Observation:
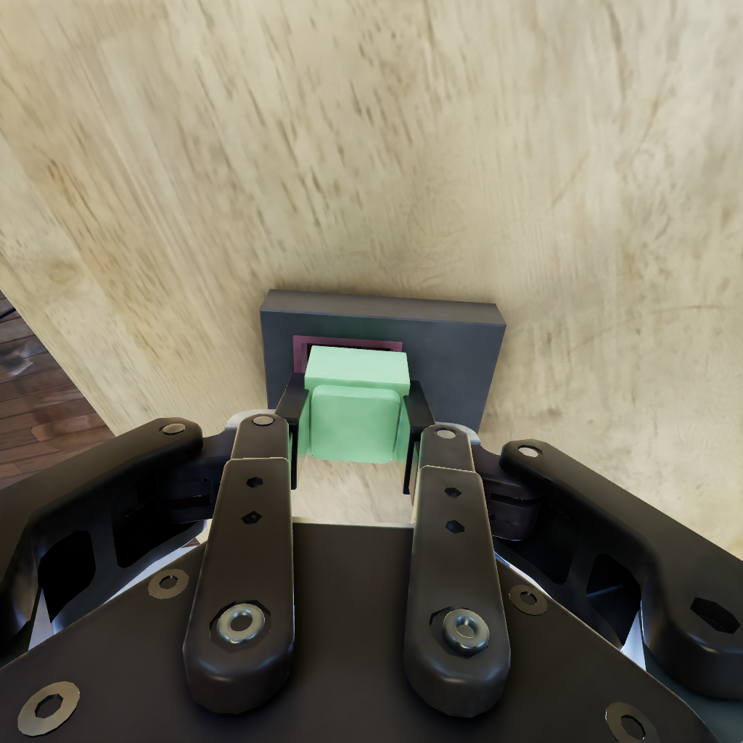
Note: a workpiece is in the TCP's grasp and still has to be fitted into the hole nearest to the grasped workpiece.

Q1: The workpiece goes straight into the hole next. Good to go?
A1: No. Shift the workpiece 3.8 mm left and 3.3 mm farther from the camera. Then push it straight in.
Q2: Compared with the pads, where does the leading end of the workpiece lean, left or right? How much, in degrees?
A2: 0 deg
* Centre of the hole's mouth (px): (346, 383)
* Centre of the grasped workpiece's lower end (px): (356, 387)
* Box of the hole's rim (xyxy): [301, 342, 393, 419]
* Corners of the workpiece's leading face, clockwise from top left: (311, 345), (406, 352), (395, 424), (310, 418)
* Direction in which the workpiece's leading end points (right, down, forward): [0.00, -0.54, 0.84]
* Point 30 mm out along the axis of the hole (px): (340, 438)
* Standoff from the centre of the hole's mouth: 6.5 mm
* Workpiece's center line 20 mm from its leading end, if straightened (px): (353, 424)
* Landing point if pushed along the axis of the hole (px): (356, 376)
